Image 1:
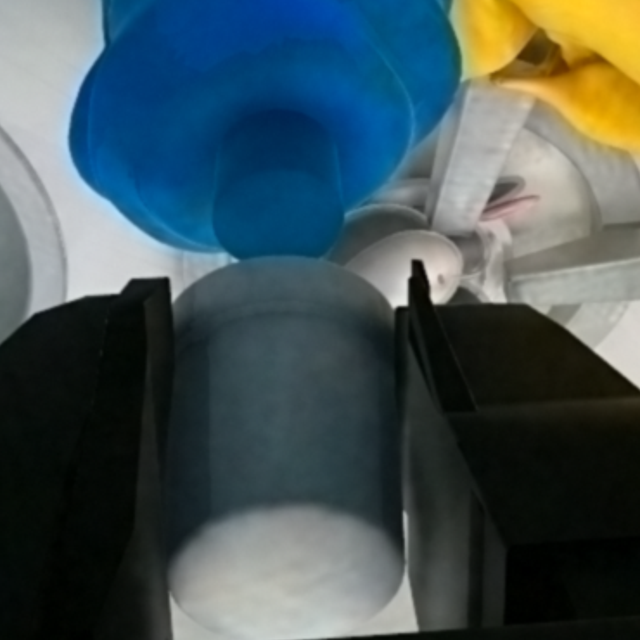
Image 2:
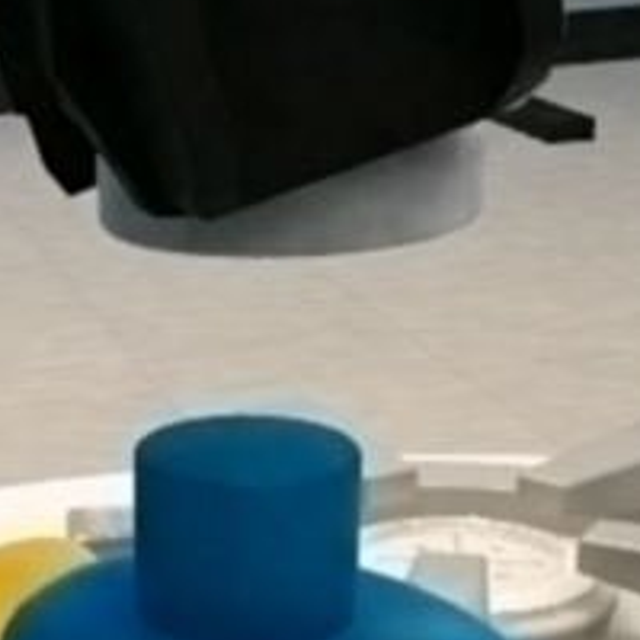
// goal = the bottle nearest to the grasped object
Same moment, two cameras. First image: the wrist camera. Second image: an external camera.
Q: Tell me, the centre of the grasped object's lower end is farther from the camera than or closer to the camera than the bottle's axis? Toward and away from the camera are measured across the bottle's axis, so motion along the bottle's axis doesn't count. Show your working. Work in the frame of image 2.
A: Image 2: leading end at [286, 216], bottle at [246, 445]
Image 1: leading end at [279, 346], bottle at [278, 222]
Let g be the gap along the axis, d the offset away from image 2's camera, and s the offset to the right in image 2
s ≈ 2.6 mm
In image 2 it looks 15.5 mm out along the axis: 0.95 g + 0.32 d = 15.5
In image 1 it looks -0.2 mm across the axis (right is positive): 0.93 d - 0.37 s = -0.2
Solving: g = 16.0 mm, d = 0.8 mm
Final answer: Farther
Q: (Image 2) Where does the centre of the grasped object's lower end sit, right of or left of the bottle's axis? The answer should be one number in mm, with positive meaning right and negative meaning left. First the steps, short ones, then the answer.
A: Leading end at [286, 216], bottle at [246, 445]
Gap along the axis ≈ 16.0 mm
Pushed straight on, it lands at [284, 442]
Its miss has a component of 38.5 px right
Scale that way ≈ 14.88 px/mm
Offset = 38.5 / 14.88 = 2.6 mm
Final answer: 2.6
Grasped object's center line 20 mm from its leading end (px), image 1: [285, 532]
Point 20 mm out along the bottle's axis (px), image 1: [281, 358]
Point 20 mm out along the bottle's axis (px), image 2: [247, 162]
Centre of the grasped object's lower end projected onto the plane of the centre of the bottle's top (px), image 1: [277, 240]
